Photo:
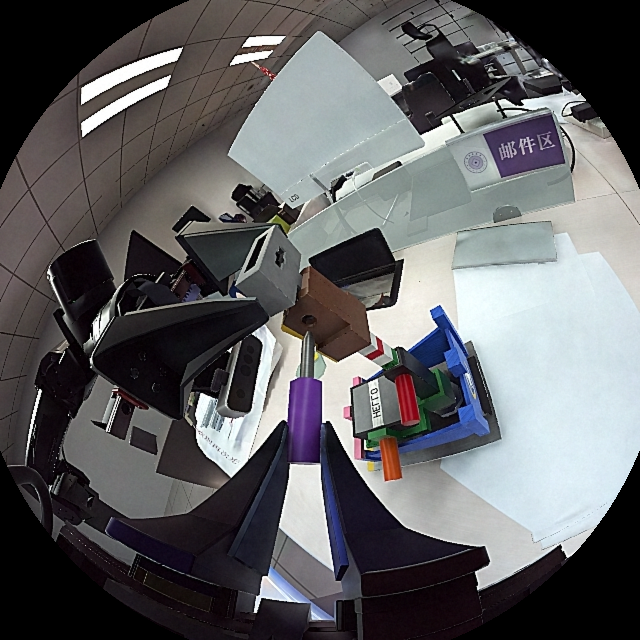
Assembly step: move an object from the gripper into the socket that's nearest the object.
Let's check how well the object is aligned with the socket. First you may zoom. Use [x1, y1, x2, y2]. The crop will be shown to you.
[260, 300, 360, 400]
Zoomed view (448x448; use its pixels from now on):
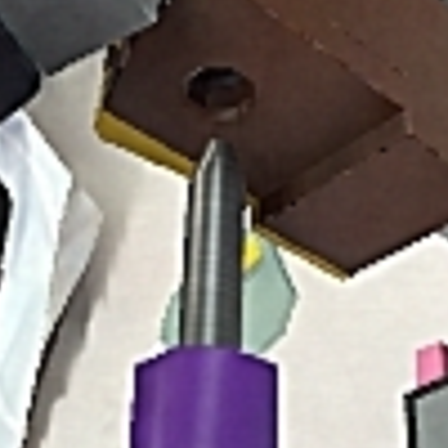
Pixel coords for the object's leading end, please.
[218, 147]
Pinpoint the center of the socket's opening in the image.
[217, 93]
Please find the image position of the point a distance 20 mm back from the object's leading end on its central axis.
[212, 292]
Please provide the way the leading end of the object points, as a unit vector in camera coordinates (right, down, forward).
[0.01, -0.78, 0.63]
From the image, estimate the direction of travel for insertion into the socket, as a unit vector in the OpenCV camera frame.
[0.01, -0.74, 0.67]
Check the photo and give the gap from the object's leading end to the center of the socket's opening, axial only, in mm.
2.8
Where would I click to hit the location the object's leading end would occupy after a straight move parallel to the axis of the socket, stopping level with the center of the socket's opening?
[219, 129]
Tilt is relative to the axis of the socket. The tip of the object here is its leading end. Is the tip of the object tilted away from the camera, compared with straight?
No
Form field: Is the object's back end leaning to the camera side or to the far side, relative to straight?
The back end leans 4° to the far side.
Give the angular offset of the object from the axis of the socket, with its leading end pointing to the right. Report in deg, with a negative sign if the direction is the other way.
0
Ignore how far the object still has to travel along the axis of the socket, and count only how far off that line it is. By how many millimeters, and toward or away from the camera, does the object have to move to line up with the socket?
6.7 mm toward the camera.
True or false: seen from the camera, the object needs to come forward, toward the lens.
True
